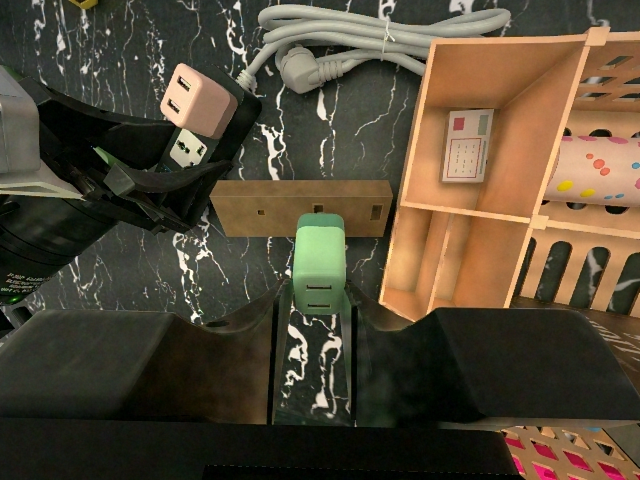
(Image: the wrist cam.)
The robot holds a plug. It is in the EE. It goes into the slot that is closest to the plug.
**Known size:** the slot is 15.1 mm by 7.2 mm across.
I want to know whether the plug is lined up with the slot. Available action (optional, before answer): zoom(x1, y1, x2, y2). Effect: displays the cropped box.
zoom(240, 170, 390, 320)
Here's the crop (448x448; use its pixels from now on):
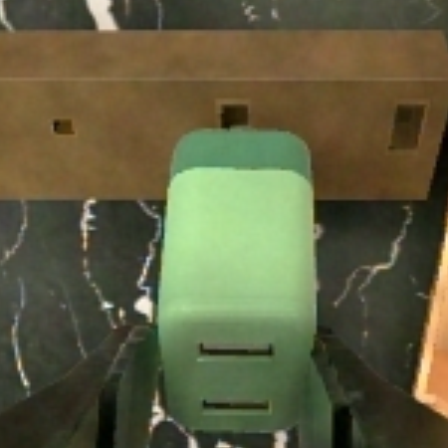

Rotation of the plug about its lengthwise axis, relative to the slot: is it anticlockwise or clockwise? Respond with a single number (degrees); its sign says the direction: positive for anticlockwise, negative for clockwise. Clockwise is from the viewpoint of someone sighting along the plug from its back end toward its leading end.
-1.4

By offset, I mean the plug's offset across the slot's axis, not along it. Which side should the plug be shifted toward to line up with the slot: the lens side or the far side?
the far side

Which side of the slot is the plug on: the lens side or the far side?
the lens side

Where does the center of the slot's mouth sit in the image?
x=234, y=128

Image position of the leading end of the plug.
x=242, y=149

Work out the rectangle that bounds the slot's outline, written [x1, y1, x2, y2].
[219, 104, 248, 149]

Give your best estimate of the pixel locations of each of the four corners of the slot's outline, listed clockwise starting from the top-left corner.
x=219, y=105, x=248, y=104, x=248, y=149, x=221, y=149

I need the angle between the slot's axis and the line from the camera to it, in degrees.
40.2

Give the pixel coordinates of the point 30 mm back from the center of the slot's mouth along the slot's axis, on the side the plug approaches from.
x=231, y=212

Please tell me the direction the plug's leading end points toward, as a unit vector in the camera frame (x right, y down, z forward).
[0.02, -0.71, 0.70]

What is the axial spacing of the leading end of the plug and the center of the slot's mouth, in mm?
18

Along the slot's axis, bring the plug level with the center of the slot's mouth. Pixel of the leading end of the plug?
x=243, y=100

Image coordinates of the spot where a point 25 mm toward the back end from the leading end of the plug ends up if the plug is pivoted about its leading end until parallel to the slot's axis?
x=240, y=230

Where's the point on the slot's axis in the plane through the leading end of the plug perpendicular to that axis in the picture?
x=232, y=177
